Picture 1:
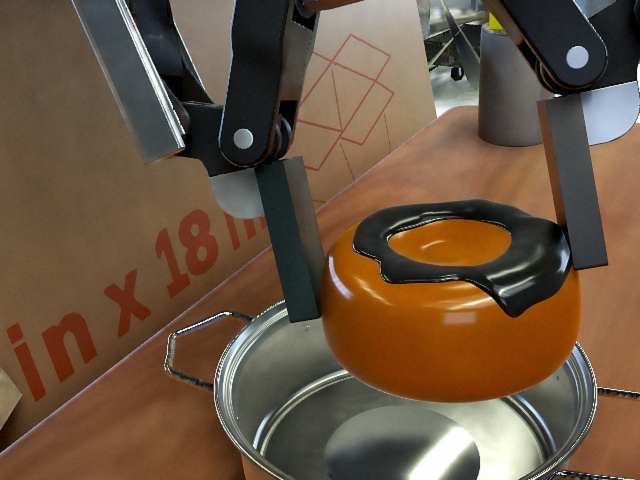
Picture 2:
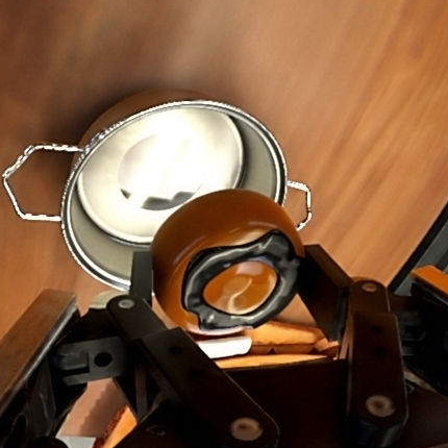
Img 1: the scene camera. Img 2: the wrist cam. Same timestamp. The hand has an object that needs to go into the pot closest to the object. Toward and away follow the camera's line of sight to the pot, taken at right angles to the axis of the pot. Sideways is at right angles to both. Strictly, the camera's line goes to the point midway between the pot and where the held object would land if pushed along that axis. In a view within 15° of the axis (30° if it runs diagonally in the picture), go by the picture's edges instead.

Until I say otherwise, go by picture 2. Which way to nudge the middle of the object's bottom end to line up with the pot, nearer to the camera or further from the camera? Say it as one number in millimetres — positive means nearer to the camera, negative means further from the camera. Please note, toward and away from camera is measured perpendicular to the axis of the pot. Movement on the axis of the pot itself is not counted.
13

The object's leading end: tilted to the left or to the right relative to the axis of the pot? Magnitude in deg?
1° right

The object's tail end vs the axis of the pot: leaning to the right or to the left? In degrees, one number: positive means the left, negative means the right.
1

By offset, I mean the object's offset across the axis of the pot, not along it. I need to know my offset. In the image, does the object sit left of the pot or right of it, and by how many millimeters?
Right of it, 8 mm

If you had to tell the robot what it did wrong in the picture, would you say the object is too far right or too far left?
I'd say it's too far right.

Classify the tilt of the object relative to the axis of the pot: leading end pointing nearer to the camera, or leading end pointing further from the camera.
further

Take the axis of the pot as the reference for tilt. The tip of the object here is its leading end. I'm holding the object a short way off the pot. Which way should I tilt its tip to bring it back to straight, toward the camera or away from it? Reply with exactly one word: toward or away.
toward
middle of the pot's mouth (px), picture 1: x=399, y=365
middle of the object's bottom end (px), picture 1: x=448, y=336
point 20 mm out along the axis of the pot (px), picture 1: x=399, y=301
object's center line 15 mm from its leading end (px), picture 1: x=446, y=281
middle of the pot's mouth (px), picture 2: x=180, y=211
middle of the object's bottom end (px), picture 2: x=218, y=247
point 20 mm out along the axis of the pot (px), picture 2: x=194, y=242
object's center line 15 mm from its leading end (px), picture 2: x=229, y=270
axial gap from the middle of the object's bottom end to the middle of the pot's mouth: 16 mm
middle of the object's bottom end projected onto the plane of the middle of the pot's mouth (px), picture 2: x=206, y=224
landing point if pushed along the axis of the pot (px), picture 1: x=447, y=387

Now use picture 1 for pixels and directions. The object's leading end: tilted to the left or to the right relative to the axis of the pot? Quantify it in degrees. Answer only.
2° right

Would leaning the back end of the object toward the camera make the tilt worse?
No

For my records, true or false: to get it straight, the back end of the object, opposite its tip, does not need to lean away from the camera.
True

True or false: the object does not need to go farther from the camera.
False

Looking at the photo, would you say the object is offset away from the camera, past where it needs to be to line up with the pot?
No
